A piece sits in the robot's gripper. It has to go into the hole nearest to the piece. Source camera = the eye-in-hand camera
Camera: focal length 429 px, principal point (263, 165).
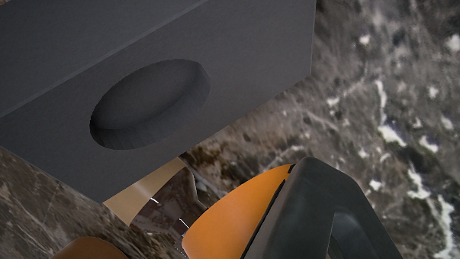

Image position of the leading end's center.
(243, 208)

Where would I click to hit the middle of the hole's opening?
(154, 108)

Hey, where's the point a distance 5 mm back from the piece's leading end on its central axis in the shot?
(254, 225)

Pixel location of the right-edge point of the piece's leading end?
(299, 170)

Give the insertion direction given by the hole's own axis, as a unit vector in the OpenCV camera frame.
[-0.55, -0.78, 0.31]

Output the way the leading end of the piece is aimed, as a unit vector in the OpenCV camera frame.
[-0.56, -0.77, 0.31]

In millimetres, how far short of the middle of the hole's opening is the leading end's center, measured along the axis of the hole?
41.2 mm

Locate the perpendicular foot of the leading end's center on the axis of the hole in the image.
(229, 227)

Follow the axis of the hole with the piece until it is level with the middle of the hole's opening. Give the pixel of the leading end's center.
(161, 83)

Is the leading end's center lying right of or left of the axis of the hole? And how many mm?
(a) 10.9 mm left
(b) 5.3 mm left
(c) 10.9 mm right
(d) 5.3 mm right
d

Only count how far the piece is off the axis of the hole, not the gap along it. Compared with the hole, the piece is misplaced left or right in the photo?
Right

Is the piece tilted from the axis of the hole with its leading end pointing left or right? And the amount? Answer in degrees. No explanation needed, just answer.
Left, 1°

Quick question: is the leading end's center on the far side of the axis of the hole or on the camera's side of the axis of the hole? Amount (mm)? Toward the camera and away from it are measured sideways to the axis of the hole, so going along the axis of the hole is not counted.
Camera's side, 8.5 mm

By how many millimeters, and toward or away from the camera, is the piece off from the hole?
8.5 mm toward the camera.
